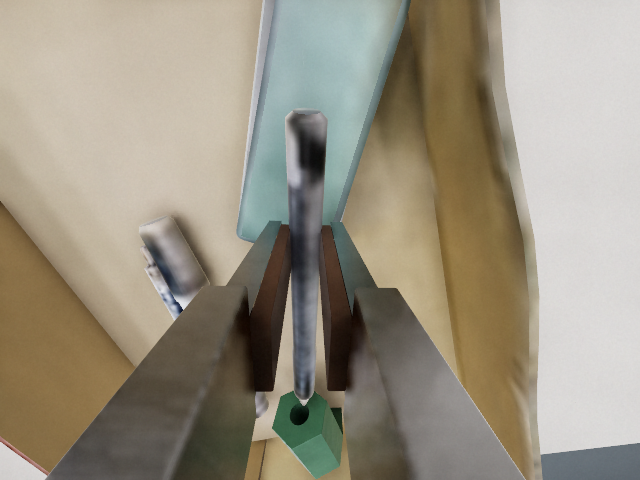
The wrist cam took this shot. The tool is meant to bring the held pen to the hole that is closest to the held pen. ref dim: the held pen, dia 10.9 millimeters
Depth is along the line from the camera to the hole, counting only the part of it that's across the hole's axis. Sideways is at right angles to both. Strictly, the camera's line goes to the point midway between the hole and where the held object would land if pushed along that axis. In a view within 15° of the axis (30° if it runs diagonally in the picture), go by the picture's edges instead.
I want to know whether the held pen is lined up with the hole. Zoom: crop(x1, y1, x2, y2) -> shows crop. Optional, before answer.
crop(240, 350, 340, 450)
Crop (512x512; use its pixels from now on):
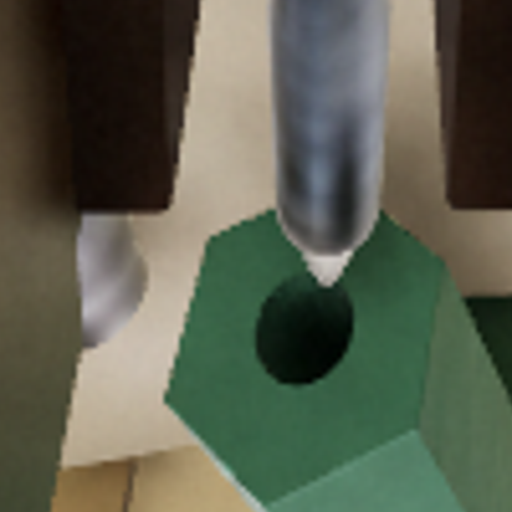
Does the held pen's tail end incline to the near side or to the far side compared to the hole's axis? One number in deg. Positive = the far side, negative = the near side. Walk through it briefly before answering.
Leading end at [327, 281]
50 mm back along its center line: [329, 56]
If it were straight, that would be at [186, 41]
The difference has a component of 86.8 px to the near side
At about 9.09 px/mm, that's 86.8 / 9.09 = 9.5 mm
Its tail end leans asin(9.5 / 50) = 11° that way, so its leading end points to the far side
Answer: -11
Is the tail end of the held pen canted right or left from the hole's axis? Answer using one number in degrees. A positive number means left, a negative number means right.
-11
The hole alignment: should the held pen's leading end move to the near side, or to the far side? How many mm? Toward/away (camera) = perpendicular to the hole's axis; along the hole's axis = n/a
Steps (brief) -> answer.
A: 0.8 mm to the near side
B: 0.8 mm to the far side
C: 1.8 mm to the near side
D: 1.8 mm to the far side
Leading end at [327, 281], hole at [304, 327]
Gap along the axis ≈ 0.9 mm
Pushed straight in, it lands at [329, 285]
Its miss has a component of 15.1 px to the far side
Scale that way ≈ 8.62 px/mm
Offset = 15.1 / 8.62 = 1.8 mm
Answer: C
